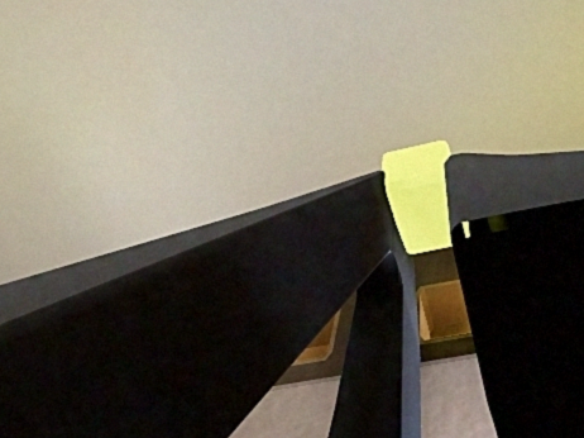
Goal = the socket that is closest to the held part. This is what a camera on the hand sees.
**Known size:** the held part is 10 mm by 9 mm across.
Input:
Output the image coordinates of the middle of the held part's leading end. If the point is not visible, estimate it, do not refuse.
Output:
(437, 230)

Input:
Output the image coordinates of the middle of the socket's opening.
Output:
(456, 307)

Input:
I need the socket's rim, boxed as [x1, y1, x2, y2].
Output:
[419, 277, 499, 341]

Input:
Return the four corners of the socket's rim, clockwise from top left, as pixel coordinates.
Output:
(419, 289), (490, 277), (499, 328), (419, 341)

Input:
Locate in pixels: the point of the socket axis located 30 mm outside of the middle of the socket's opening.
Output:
(417, 134)

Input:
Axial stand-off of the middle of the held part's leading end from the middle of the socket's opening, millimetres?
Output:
11 mm

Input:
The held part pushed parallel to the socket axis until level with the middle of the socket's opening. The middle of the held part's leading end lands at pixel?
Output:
(451, 288)

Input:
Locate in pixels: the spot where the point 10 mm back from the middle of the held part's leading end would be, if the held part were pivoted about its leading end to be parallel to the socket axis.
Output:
(424, 175)

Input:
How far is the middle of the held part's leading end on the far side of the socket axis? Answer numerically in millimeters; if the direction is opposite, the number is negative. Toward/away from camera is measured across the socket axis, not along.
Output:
4

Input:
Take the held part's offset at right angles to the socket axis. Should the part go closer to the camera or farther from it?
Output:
Closer

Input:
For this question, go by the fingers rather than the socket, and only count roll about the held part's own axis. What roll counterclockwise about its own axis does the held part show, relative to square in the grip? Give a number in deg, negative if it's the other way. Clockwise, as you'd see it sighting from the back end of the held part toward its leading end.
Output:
-2

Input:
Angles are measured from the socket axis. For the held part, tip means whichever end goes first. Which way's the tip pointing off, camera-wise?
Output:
Away from the camera.

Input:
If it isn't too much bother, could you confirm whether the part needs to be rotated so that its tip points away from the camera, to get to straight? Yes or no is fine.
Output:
No

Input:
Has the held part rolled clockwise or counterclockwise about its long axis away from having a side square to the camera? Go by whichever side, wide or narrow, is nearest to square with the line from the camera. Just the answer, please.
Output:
clockwise

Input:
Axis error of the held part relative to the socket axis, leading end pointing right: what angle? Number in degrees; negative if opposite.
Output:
5

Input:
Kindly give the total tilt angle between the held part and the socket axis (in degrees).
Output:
10°
